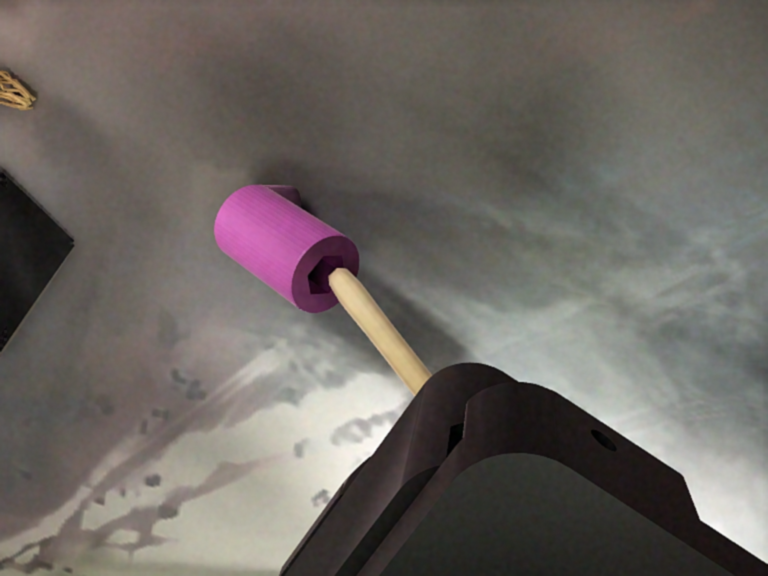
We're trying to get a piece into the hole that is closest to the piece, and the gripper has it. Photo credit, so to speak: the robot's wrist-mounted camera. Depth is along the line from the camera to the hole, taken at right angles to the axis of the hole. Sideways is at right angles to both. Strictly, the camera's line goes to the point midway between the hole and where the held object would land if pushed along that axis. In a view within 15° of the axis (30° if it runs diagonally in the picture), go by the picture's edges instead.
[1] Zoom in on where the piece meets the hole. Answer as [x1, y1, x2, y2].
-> [280, 170, 450, 340]
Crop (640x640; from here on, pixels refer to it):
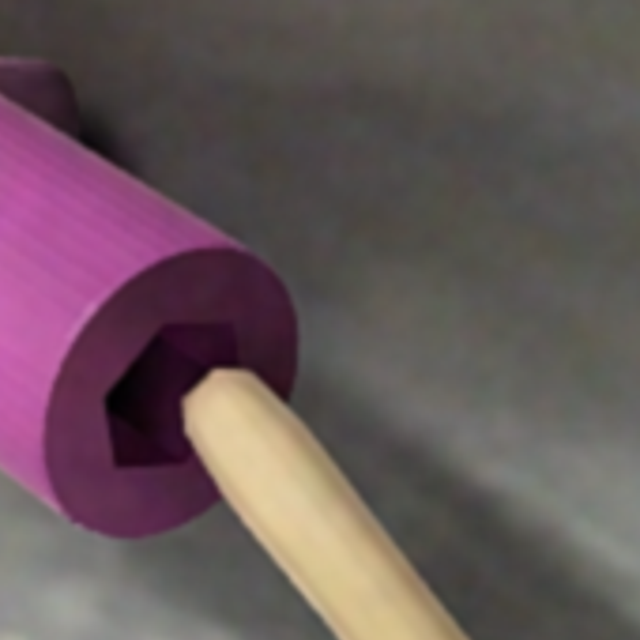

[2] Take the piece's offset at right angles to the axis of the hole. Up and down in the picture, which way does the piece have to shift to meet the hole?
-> Down

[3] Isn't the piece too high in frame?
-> Yes

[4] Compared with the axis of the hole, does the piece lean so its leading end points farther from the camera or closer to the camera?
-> farther

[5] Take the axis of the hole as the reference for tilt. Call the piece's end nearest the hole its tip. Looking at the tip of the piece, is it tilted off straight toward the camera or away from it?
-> Away

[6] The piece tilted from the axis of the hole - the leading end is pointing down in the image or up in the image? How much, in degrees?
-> up, 13 degrees

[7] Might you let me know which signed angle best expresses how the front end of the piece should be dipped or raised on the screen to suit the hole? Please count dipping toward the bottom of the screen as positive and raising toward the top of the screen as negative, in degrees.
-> +13°

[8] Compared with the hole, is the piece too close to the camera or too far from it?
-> Too far

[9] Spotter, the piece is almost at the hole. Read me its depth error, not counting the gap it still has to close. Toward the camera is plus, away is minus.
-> -1.0 mm
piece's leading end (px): [209, 391]
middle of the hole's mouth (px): [174, 394]
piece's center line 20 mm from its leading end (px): [350, 570]
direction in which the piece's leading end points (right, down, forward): [-0.48, -0.58, 0.65]
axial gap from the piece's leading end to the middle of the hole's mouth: 1.5 mm
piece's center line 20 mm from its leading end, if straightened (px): [401, 520]
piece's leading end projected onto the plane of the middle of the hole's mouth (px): [196, 381]
